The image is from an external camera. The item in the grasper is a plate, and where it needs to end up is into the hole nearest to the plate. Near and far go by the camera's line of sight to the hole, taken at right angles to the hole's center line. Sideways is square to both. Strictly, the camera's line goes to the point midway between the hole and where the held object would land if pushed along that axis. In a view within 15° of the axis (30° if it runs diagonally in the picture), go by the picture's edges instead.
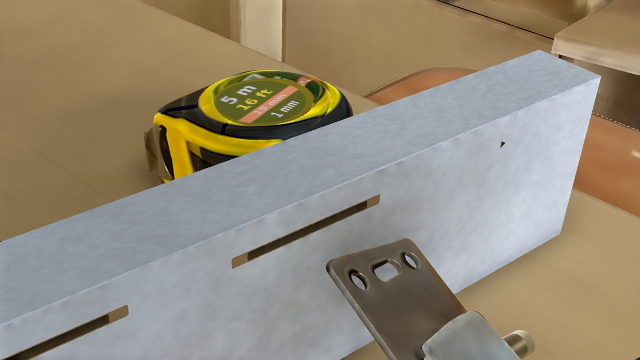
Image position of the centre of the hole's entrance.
(310, 229)
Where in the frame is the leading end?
(367, 248)
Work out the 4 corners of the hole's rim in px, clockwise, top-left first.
(247, 252), (367, 200), (366, 208), (247, 261)
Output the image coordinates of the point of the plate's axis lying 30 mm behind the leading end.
(442, 348)
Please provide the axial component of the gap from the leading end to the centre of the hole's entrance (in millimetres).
18 mm
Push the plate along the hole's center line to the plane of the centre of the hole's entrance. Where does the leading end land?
(322, 214)
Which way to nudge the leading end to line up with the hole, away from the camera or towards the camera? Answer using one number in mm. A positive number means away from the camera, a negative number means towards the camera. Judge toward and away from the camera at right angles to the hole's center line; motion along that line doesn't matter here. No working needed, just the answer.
0
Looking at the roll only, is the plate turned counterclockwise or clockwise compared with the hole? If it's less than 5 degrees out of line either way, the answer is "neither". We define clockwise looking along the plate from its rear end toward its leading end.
clockwise
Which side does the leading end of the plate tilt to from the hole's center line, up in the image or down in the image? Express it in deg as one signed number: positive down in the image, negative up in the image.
-16
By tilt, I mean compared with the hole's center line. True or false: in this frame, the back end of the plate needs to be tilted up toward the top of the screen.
True
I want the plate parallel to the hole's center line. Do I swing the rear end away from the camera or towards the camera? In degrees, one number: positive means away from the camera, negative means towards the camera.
-22
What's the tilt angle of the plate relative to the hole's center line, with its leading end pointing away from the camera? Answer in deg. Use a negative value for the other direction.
-22
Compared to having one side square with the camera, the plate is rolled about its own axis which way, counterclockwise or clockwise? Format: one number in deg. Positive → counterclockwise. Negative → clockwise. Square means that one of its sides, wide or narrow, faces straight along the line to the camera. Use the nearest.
+32
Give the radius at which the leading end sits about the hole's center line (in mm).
5 mm
